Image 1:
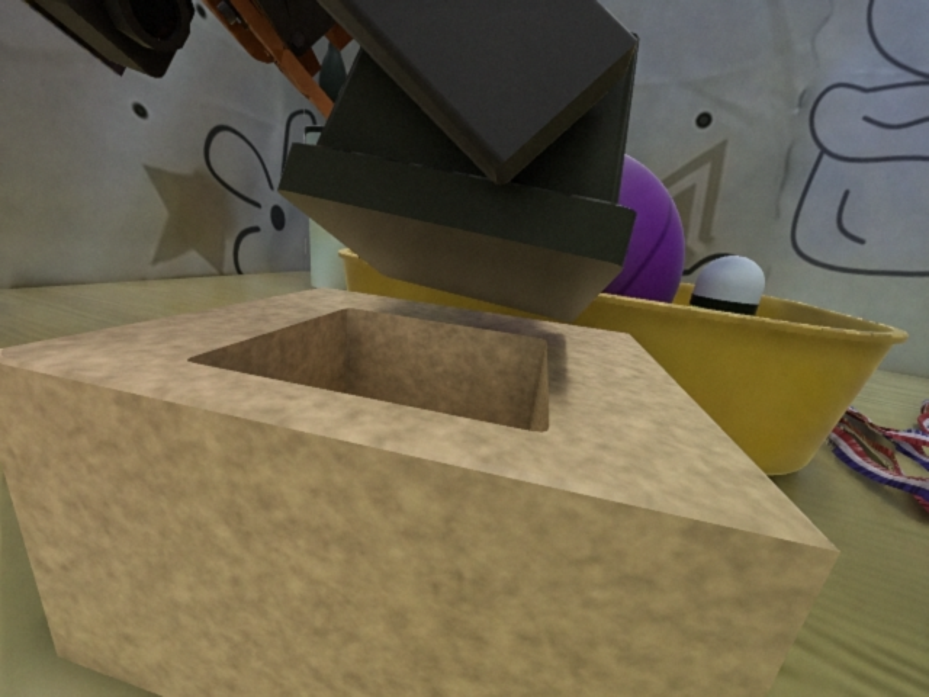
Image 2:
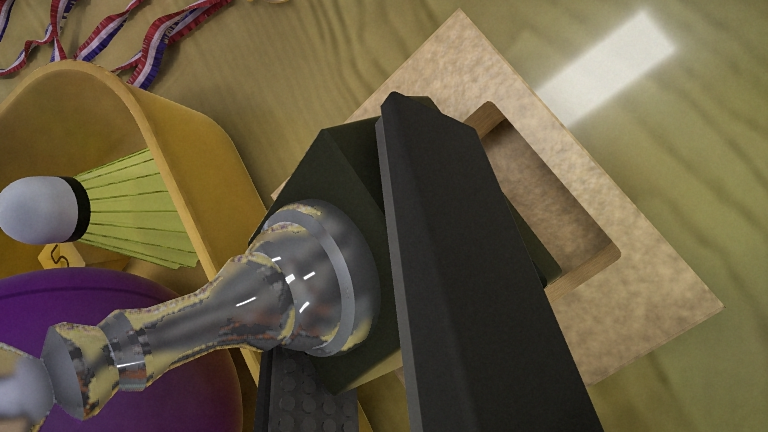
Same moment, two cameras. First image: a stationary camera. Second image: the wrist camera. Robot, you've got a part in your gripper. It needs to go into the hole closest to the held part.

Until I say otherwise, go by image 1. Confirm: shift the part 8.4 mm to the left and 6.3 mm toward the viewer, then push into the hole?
No. Swing the part's rear end 11° to the left and 19° toward the viewer, pivoting on its leading end. Then make that move, and guide it straight in.
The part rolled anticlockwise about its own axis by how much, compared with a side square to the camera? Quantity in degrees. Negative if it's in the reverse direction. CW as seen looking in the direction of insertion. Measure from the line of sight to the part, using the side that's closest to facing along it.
-13
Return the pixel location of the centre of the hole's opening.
x=410, y=347
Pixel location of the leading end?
x=460, y=273
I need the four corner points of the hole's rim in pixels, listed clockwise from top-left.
x=180, y=360, x=347, y=307, x=546, y=339, x=549, y=434
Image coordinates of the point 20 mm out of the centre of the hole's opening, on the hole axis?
x=418, y=240
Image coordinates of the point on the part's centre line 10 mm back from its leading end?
x=473, y=225
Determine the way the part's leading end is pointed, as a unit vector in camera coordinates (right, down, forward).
[-0.27, 0.96, -0.05]
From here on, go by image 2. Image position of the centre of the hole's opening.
x=481, y=230
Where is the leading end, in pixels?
x=428, y=234
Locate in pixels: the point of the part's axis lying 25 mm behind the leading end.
x=360, y=260
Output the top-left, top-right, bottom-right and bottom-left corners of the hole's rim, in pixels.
x=363, y=209, x=489, y=98, x=624, y=255, x=473, y=356
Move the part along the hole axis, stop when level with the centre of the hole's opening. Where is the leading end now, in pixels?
x=443, y=229
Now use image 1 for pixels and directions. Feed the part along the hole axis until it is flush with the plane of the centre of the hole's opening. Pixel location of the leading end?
x=452, y=342
